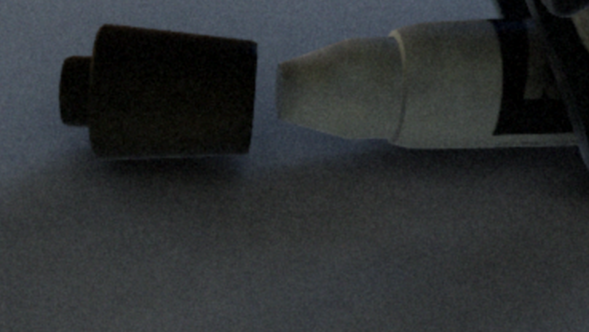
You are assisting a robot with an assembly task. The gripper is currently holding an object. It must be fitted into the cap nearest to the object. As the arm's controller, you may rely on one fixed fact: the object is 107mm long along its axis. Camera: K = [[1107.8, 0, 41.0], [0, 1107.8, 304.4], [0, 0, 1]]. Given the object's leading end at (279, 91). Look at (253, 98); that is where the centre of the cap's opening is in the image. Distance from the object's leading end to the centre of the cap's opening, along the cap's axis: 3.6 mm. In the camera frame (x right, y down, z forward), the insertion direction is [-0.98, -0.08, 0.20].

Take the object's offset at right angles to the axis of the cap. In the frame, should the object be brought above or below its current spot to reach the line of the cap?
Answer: Below
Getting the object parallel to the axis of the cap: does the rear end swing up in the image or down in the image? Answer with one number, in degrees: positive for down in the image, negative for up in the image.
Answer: +4
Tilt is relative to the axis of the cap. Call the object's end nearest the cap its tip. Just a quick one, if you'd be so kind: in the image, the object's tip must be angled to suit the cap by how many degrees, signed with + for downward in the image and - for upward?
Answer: -4°
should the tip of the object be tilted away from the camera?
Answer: yes
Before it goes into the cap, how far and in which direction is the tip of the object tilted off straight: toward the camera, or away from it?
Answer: 8° toward the camera
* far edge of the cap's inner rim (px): (254, 98)
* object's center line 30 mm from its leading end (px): (491, 83)
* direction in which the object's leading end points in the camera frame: [-1.00, 0.03, 0.07]
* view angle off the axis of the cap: 89°
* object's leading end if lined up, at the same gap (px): (278, 99)
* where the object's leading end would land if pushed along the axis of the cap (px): (254, 90)
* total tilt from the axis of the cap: 9°
